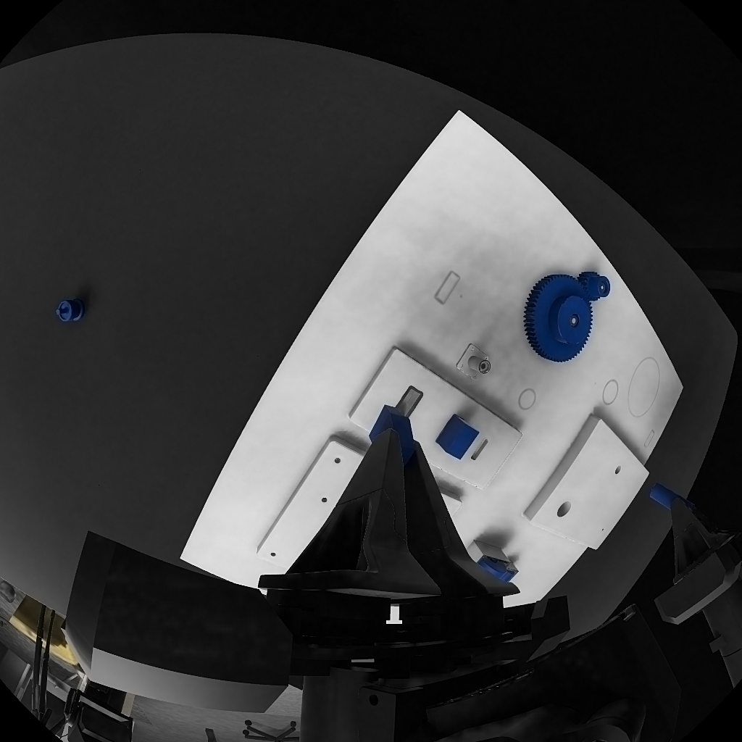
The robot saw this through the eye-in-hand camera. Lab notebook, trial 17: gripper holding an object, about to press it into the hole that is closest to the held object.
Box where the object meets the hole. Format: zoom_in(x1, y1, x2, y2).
zoom_in(290, 330, 440, 480)
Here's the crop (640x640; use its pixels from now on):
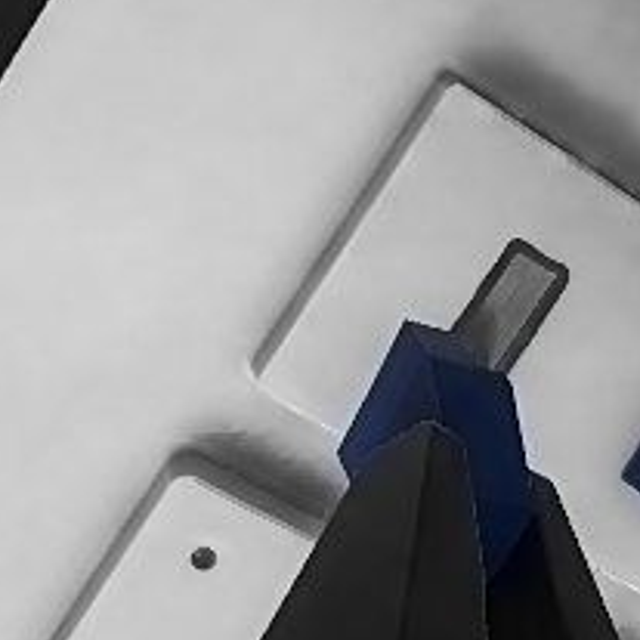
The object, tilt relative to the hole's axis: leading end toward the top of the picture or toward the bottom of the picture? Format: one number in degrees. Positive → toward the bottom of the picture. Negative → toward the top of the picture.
-12
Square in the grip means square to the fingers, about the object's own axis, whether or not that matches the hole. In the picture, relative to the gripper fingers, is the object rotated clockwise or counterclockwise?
It's rotated counterclockwise.
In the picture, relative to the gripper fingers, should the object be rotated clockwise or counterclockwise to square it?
It should be rotated clockwise.
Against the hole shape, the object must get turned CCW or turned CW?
CW
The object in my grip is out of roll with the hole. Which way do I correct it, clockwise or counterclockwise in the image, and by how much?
Clockwise, by 11°.
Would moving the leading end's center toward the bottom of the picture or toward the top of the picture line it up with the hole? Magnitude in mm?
Down, 4.5 mm
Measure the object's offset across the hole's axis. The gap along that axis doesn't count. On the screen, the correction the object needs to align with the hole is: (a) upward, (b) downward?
(b) downward
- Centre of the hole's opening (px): [499, 321]
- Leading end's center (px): [396, 394]
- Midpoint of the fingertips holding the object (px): [445, 462]
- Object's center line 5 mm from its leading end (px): [409, 419]
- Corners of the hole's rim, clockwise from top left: [517, 250], [558, 276], [481, 390], [439, 366]
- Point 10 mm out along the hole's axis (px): [520, 345]
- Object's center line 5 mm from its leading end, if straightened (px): [405, 411]
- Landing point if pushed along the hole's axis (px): [339, 300]
